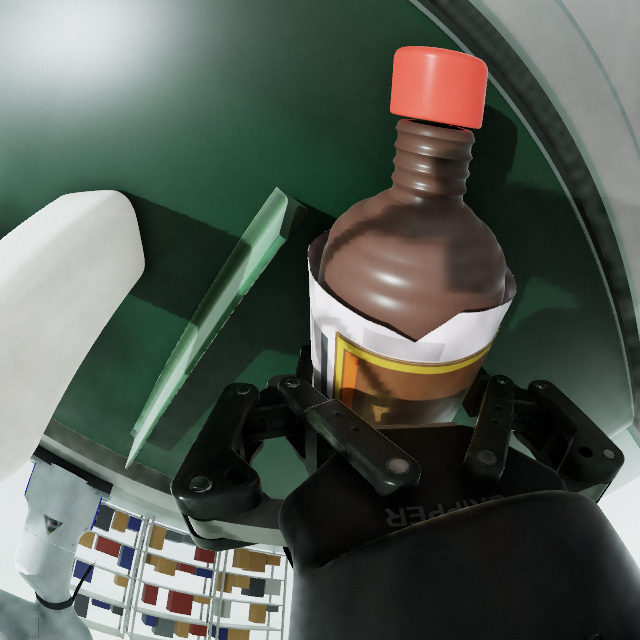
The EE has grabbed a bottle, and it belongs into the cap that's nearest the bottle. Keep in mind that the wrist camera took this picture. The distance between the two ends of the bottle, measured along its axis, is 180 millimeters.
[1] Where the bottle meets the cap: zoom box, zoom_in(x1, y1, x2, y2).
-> zoom_in(300, 40, 630, 370)
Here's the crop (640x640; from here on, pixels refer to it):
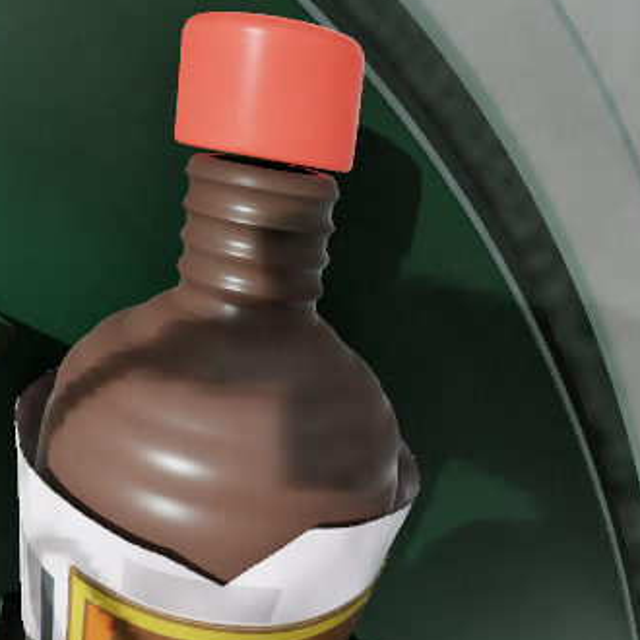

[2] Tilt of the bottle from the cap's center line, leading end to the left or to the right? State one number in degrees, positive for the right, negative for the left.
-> 0

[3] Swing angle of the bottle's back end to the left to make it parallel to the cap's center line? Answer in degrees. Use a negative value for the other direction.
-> 0

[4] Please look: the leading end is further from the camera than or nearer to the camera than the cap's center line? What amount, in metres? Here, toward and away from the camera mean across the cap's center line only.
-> Unclear from this view: probably between 0.0120 m nearer and 0.0140 m further. A closer look or another angle would help.
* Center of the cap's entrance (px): [263, 153]
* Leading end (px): [264, 163]
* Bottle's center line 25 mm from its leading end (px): [245, 309]
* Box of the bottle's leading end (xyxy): [189, 152, 339, 179]
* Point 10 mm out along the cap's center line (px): [255, 213]
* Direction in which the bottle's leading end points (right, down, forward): [0.00, -0.76, -0.65]
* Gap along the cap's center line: 0.0017 m
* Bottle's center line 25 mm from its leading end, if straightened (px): [244, 309]
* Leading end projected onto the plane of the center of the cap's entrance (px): [265, 153]
